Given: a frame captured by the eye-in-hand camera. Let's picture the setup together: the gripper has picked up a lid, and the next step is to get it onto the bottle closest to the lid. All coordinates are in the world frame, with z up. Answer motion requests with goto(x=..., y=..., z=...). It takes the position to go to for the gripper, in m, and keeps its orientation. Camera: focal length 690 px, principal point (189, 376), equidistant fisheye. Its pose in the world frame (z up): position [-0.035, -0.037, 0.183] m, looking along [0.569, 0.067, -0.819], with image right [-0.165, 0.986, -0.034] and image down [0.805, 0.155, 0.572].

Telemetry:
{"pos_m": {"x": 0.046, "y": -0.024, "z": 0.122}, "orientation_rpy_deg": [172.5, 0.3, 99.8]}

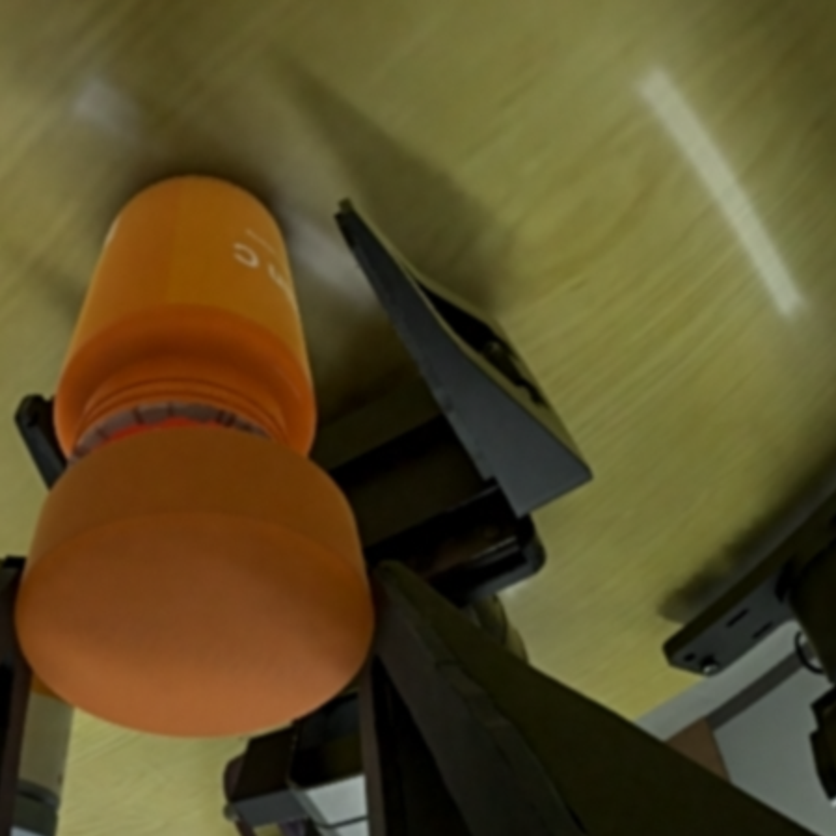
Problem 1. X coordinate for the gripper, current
0.046 m

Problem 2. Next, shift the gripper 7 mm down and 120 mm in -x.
goto(x=-0.074, y=-0.024, z=0.115)

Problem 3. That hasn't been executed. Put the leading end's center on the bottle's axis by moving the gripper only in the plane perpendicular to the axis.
goto(x=0.048, y=-0.027, z=0.122)
